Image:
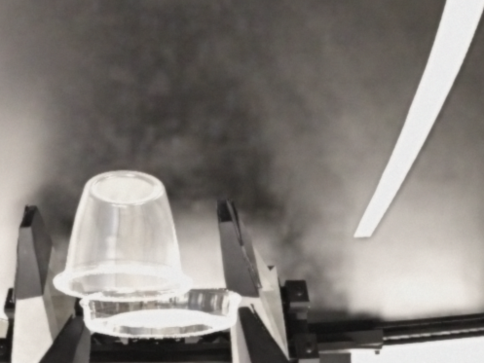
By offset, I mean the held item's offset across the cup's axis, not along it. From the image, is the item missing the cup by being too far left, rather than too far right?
No
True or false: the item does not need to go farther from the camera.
False
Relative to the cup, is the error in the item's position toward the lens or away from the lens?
Toward the lens
